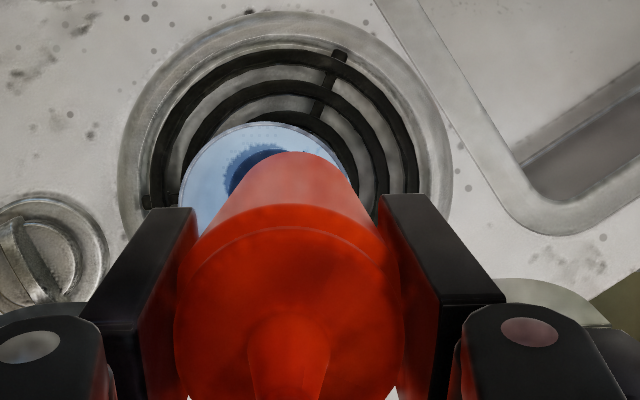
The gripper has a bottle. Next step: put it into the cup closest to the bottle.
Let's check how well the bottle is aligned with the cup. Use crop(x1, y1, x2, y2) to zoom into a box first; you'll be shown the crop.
crop(110, 40, 470, 400)
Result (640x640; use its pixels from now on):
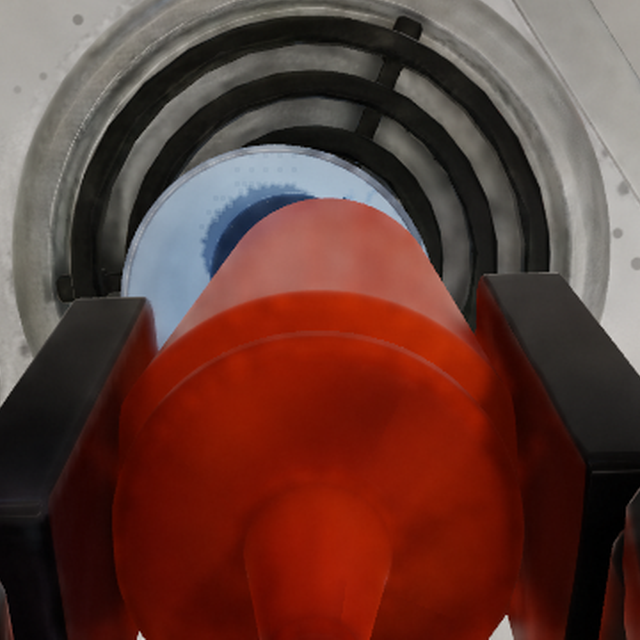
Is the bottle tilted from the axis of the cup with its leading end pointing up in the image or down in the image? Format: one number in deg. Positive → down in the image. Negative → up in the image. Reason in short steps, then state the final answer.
Leading end at (328, 306)
50 mm back along its center line: (324, 396)
If it were straight, that would be at (322, 362)
The difference has a component of 34.4 px down in the image
At about 9.38 px/mm, that's 34.4 / 9.38 = 3.7 mm
Its back end leans asin(3.7 / 50) = 4° that way, so its leading end points up in the image
=> -4
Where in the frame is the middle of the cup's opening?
(278, 302)
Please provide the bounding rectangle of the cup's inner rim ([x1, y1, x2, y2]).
[128, 152, 428, 449]
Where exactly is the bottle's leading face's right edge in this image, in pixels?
(437, 305)
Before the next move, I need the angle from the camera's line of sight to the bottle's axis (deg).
11°
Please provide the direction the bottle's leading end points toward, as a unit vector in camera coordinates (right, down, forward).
[-0.03, -0.17, 0.98]
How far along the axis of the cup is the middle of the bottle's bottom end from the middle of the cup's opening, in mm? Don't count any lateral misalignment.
Can't tell exactly when looking along the axis: probably 0 to 14 mm. A side view would help.
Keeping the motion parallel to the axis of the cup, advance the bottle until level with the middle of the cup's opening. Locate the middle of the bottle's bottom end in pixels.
(328, 304)
